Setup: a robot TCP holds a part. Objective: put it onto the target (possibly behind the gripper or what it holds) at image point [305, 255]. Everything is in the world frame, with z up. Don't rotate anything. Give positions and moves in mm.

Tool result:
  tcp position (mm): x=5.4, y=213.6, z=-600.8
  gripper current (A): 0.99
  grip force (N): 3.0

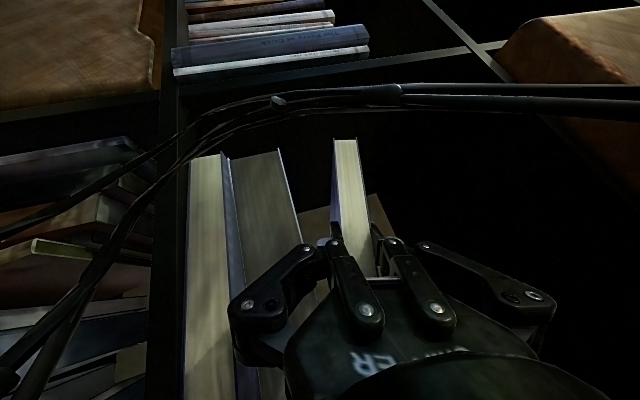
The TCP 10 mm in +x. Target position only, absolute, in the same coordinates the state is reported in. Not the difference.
x=15.4, y=213.6, z=-600.8
